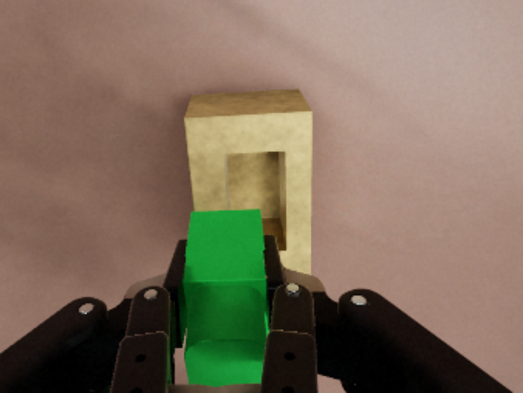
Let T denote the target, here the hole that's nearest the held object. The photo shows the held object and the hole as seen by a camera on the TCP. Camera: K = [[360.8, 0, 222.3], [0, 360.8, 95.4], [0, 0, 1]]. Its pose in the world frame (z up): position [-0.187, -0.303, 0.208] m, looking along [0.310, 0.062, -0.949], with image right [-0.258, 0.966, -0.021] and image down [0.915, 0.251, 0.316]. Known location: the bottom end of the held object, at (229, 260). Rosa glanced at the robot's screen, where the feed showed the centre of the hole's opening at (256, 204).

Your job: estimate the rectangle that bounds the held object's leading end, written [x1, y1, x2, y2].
[190, 208, 262, 305]
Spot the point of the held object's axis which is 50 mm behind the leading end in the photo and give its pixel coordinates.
(229, 375)
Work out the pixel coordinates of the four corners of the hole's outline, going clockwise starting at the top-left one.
(223, 154), (285, 150), (286, 250), (231, 252)
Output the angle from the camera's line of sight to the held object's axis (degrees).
48°
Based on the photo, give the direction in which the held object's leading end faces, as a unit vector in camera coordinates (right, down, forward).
[0.02, -0.40, 0.91]
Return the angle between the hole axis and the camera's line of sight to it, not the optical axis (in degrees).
35°
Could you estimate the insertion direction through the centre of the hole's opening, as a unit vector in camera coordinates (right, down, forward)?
[0.02, -0.32, 0.95]
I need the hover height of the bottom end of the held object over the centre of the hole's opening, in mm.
28.7 mm
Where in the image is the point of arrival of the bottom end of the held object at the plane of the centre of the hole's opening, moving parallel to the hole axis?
(229, 222)
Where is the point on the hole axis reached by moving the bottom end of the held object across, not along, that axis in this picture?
(260, 241)
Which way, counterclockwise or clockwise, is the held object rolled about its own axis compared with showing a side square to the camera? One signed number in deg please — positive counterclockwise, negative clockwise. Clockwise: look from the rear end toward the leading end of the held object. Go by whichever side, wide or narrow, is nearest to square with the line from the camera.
3
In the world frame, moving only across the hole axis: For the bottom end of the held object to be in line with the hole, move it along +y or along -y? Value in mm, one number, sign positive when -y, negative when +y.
-11.3
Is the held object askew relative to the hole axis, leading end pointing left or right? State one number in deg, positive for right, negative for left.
0
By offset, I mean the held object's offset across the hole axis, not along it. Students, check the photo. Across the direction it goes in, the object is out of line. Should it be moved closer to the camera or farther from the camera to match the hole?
Closer
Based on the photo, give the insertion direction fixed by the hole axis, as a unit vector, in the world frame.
[0.00, 0.00, -1.00]
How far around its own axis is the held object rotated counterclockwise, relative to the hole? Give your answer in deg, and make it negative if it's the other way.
0
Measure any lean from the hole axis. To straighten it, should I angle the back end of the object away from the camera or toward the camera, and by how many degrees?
Toward the camera, 5 degrees
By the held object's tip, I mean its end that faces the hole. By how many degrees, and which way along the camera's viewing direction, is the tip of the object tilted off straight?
5° toward the camera
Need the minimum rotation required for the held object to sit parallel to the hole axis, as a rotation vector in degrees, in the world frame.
[2, -5, 0]
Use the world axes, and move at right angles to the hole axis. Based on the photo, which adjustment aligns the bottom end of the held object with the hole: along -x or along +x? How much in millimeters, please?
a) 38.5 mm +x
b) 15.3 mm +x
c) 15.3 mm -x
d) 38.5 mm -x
c
